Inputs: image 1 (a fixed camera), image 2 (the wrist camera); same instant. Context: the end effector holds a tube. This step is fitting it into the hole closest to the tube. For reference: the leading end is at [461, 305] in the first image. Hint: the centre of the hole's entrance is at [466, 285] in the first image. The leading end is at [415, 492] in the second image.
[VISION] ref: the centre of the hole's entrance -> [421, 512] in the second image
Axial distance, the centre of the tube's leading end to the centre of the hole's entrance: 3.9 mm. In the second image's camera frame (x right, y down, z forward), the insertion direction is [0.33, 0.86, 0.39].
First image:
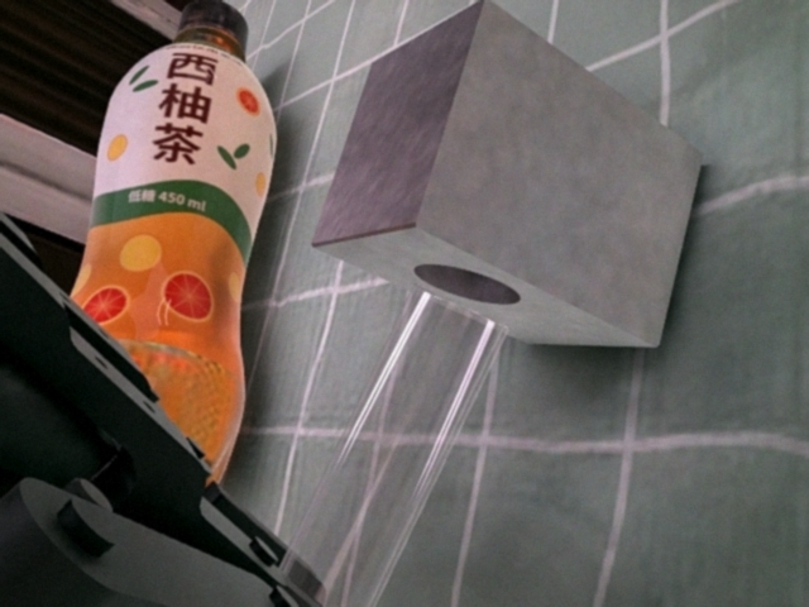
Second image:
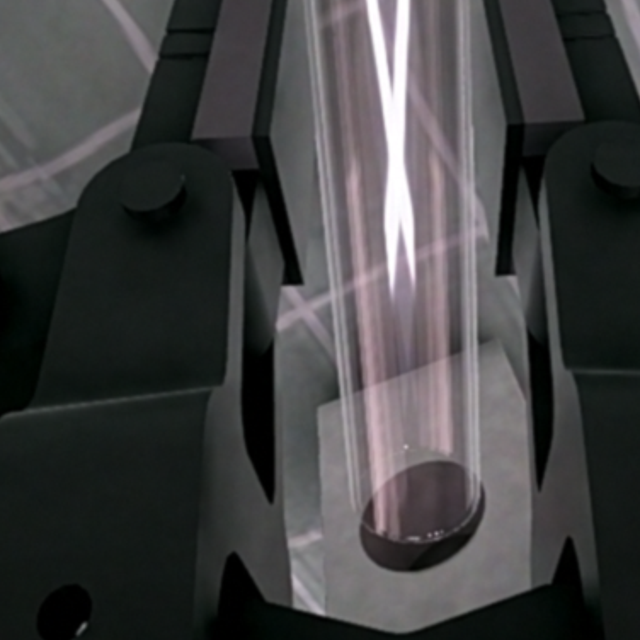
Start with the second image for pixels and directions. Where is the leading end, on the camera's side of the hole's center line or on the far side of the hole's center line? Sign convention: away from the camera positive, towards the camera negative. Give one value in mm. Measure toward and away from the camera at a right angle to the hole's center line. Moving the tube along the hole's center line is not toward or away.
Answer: 0.3

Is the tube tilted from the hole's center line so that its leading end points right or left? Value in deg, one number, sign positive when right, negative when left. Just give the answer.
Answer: -17

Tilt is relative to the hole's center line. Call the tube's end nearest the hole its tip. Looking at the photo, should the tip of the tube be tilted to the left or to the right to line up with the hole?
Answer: To the right.
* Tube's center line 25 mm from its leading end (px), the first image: [405, 423]
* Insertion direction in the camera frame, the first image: [0.29, -0.94, 0.20]
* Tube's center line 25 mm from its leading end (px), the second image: [407, 357]
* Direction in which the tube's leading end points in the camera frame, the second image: [0.05, 0.93, 0.37]
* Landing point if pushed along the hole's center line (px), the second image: [423, 509]
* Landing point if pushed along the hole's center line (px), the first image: [467, 286]

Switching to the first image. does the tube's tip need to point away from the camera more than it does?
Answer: yes
